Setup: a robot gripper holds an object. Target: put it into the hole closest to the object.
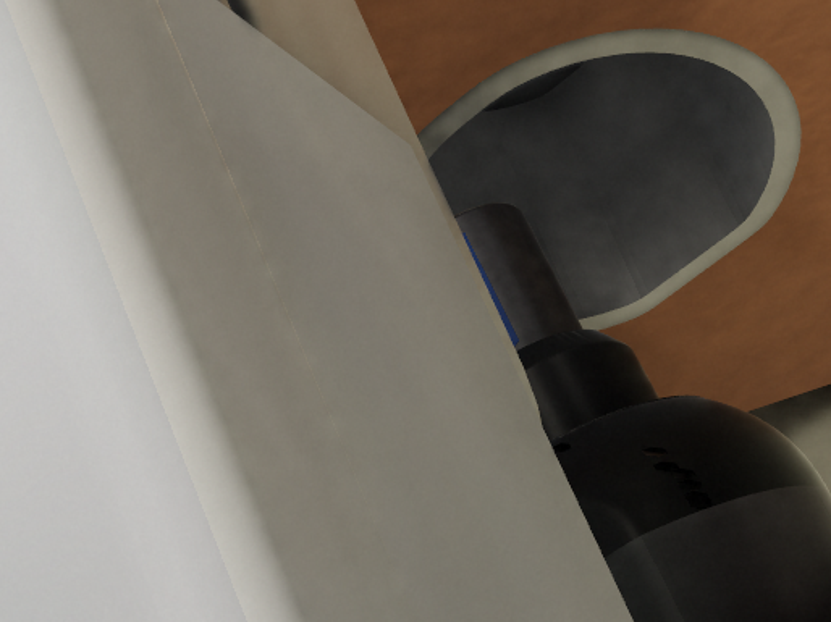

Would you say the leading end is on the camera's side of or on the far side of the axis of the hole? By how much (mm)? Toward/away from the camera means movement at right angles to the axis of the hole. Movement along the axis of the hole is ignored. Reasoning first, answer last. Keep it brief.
Leading end at [469, 234], hole at [594, 199]
Gap along the axis ≈ 2.5 mm
Pushed straight in, it lands at [460, 213]
Its miss has a component of 38.8 px towards the camera
Scale that way ≈ 6.76 px/mm
Offset = 38.8 / 6.76 = 5.7 mm
Answer: Camera's side, 5.7 mm

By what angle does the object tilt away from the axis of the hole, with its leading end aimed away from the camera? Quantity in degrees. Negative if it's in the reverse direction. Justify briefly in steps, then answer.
If it were straight, the object would be seen about 53° from end-on
It's seen about 65° from end-on
Its back end leans 65 - 53 = 12° away from the camera, so its leading end points towards the camera
Answer: -12

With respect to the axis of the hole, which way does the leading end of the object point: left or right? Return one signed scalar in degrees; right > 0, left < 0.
-4
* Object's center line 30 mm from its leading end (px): [615, 525]
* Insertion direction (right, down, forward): [-0.38, -0.80, 0.47]
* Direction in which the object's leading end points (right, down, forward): [-0.45, -0.85, 0.26]
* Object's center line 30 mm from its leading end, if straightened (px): [581, 510]
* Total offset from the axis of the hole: 13.0 mm
